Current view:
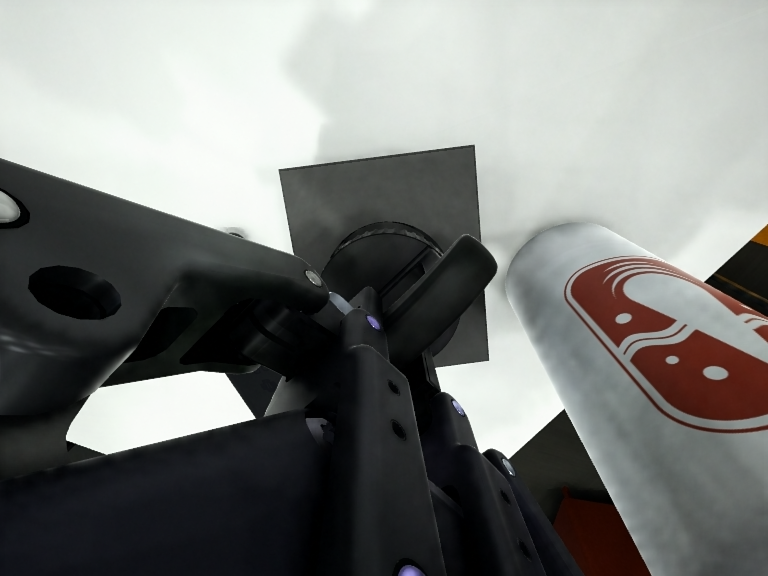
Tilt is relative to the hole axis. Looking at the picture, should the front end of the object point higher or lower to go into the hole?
lower
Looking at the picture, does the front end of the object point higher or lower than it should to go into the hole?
higher
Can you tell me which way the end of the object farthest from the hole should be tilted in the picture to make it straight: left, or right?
Right
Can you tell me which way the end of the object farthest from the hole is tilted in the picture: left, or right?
Left
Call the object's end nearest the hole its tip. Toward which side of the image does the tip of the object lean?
Right
